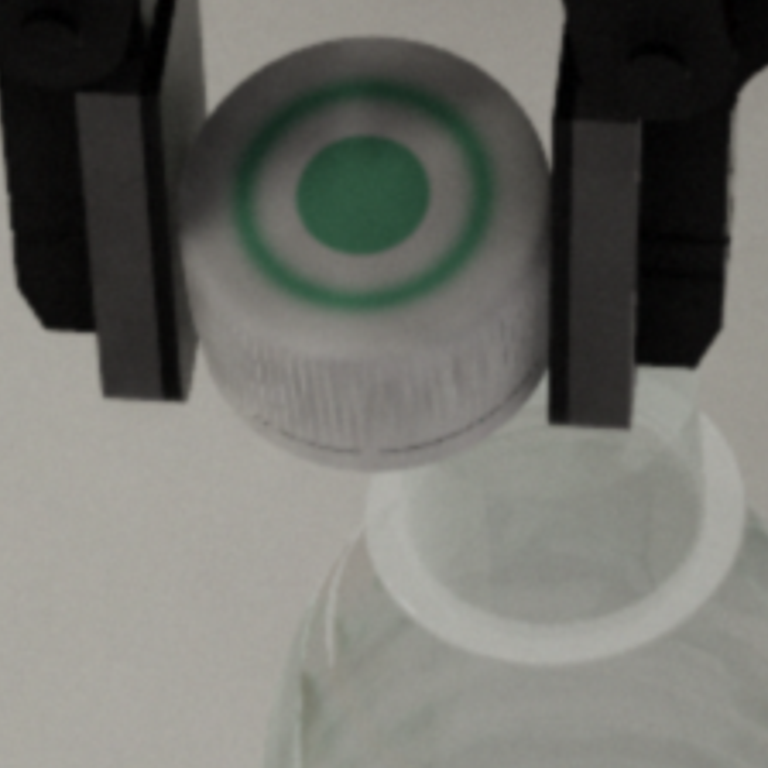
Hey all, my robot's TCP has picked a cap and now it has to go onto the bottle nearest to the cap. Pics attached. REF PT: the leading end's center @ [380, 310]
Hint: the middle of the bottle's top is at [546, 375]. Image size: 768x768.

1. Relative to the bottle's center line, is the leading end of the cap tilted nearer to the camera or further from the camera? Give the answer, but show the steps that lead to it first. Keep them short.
If it were straight, the cap would be seen about 38° from end-on
It's seen about 28° from end-on
Its top leans 38 - 28 = 10° nearer to the camera, so its leading end points further from the camera
So: Further
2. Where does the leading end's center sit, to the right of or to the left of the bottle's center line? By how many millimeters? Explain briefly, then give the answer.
Leading end at [380, 310], bottle at [546, 375]
Gap along the axis ≈ 6.3 mm
Pushed straight on, it lands at [384, 357]
Its miss has a component of 160.1 px to the left
Scale that way ≈ 12.12 px/mm
Offset = 160.1 / 12.12 = 13.2 mm
So: Left, 13.2 mm
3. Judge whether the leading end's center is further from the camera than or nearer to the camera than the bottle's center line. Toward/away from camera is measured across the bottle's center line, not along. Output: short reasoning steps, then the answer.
Leading end at [380, 310], bottle at [546, 375]
Gap along the axis ≈ 6.3 mm
Pushed straight on, it lands at [384, 357]
Its miss has a component of 30.5 px further from the camera
Scale that way ≈ 9.58 px/mm
Offset = 30.5 / 9.58 = 3.2 mm
So: Further
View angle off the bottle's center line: 38 degrees
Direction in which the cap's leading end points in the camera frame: [0.09, 0.42, 0.90]
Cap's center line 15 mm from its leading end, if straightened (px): [370, 194]
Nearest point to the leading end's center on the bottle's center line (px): [543, 328]
